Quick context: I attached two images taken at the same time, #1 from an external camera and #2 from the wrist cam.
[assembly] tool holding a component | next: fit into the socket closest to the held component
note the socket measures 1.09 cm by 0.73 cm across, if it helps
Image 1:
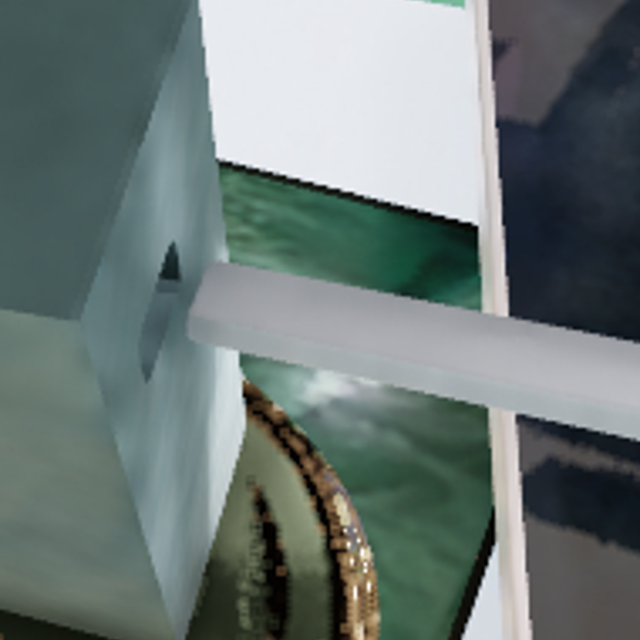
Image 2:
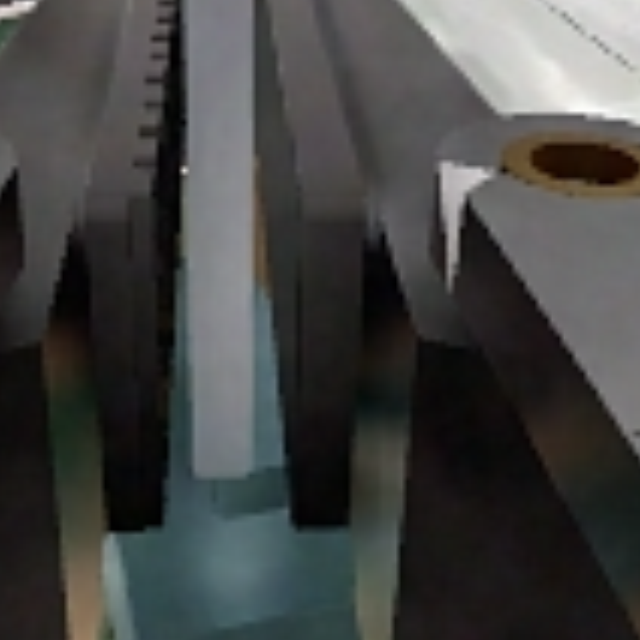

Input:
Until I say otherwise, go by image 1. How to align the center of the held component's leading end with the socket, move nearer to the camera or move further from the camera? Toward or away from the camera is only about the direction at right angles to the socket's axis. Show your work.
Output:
Image 1: leading end at (196, 298), socket at (160, 312)
Image 2: leading end at (221, 470), socket at (255, 491)
Let g be the gap along the axis, d the offset away from image 1's camera, and s the offset downward in image 1
s ≈ -1.6 mm
In image 1 it looks 2.7 mm out along the axis: 0.97 g + 0.23 d = 2.7
In image 2 it looks -4.1 mm across the axis (right is positive): -0.72 d + 0.7 s = -4.1
Solving: g = 1.8 mm, d = 4.1 mm
So: nearer

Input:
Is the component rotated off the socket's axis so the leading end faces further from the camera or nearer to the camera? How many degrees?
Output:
nearer, 3 degrees

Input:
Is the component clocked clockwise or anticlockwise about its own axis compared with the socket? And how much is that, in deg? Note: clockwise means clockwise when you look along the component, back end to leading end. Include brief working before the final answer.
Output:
Across its leading end, its midline runs from (183, 329) to (208, 268)
Matched to the socket, that would run from (183, 334) to (208, 263)
So it's rolled about 12° clockwise
So: clockwise, 12 degrees

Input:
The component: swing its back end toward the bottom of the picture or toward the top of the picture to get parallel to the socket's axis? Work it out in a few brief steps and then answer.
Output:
Leading end at (196, 298)
30 mm back along its center line: (589, 380)
If it were straight, that would be at (597, 359)
The difference has a component of 22.7 px toward the bottom of the picture
At about 13.51 px/mm, that's 22.7 / 13.51 = 1.7 mm
Its back end leans asin(1.7 / 30) = 3° that way, so its leading end points toward the top of the picture
So: up
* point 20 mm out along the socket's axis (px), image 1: (421, 353)
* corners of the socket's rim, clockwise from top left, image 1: (173, 231), (182, 281), (146, 390), (136, 346)
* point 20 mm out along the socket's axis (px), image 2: (255, 365)
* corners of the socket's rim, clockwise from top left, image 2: (205, 479), (289, 463), (306, 504), (218, 522)
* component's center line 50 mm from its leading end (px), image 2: (219, 92)
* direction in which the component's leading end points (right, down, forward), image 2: [-0.01, 0.89, 0.45]
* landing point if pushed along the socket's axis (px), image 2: (222, 480)
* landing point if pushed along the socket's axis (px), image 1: (175, 295)

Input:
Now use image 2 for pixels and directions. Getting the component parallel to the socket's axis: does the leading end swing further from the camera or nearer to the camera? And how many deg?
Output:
further, 4 degrees

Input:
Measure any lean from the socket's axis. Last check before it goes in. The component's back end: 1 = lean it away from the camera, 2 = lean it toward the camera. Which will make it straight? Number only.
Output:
2
